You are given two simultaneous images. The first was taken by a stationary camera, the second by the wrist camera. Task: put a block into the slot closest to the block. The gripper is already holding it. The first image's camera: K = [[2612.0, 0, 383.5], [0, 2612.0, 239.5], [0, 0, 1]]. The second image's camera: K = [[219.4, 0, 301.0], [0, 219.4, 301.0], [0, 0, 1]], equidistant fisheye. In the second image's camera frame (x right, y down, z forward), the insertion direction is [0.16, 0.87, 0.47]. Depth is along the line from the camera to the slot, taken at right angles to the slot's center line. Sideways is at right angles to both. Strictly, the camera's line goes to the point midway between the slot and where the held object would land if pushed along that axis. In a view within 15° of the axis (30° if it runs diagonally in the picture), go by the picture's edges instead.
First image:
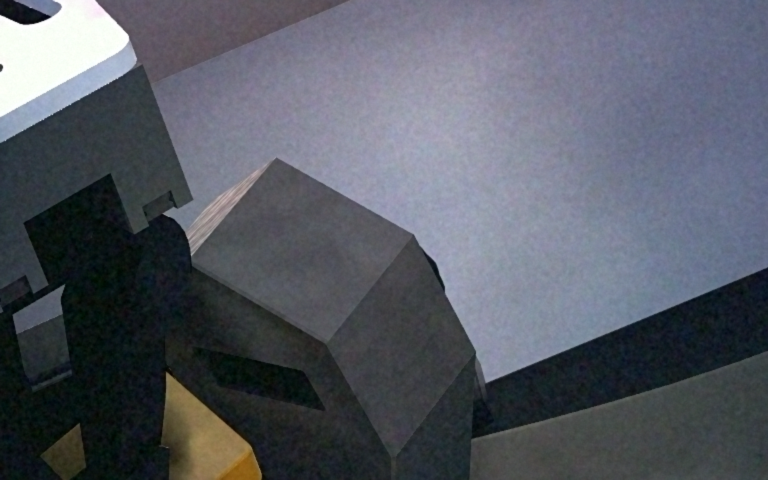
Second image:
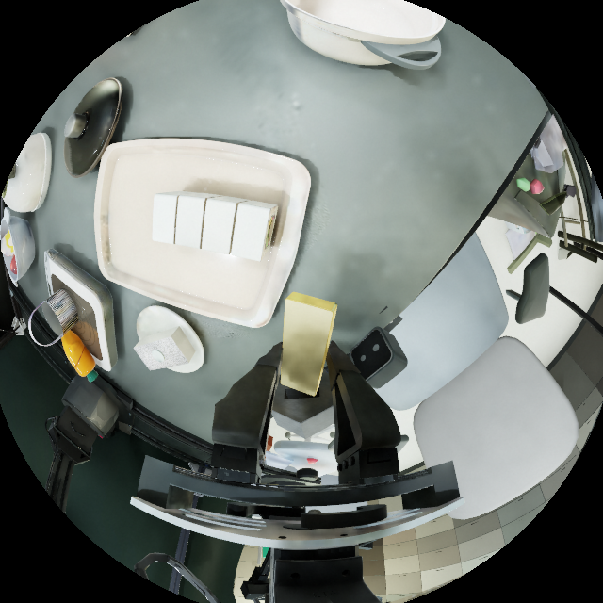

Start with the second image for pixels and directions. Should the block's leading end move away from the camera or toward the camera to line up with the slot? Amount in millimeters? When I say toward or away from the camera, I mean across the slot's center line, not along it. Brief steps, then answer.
The second image: leading end at (299, 385), slot at (301, 393)
The first image: leading end at (209, 418), slot at (257, 378)
Let g be the gap along the axis, d the offset away from the second image's camera, and s the offset to the right in the second image
s ≈ -0.3 mm
In the second image it looks 6.0 mm out along the axis: 0.62 g + 0.78 d = 6.0
In the first image it looks 11.1 mm out along the axis: 0.91 g + 0.19 d + 0.37 s = 11.1
Solving: g = 12.8 mm, d = -2.5 mm
=> Away, 2.5 mm
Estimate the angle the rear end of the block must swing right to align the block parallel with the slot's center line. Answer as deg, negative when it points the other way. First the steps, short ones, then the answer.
Leading end at (299, 385)
50 mm back along its center line: (306, 337)
If it were straight, that would be at (287, 336)
The difference has a component of 18.5 px right
At about 1.56 px/mm, that's 18.5 / 1.56 = 11.9 mm
Its rear end leans asin(11.9 / 50) = 14° that way, so its leading end points left
=> -14
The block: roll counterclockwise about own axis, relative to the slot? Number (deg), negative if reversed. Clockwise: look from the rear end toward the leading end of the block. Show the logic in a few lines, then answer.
Across its leading end, its midline runs from (282, 379) to (316, 391)
Matched to the slot, that would run from (281, 384) to (317, 387)
So it's rolled about 19° clockwise
=> -19
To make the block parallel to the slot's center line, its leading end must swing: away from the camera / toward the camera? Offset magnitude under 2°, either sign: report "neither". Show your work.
Leading end at (299, 385)
50 mm back along its center line: (306, 337)
If it were straight, that would be at (287, 336)
The difference has a component of 3.8 px toward the camera
At about 0.94 px/mm, that's 3.8 / 0.94 = 4.0 mm
Its rear end leans asin(4.0 / 50) = 5° that way, so its leading end points away from the camera
=> Toward
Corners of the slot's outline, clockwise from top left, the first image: (189, 345), (303, 371), (327, 412), (214, 385)
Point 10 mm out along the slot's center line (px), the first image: (226, 417)
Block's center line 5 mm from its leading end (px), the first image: (189, 435)
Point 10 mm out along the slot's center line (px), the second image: (299, 385)
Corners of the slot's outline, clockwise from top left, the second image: (285, 389), (319, 386), (319, 396), (283, 399)
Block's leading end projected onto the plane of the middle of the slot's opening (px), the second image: (302, 395)
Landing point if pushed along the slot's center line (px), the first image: (250, 368)
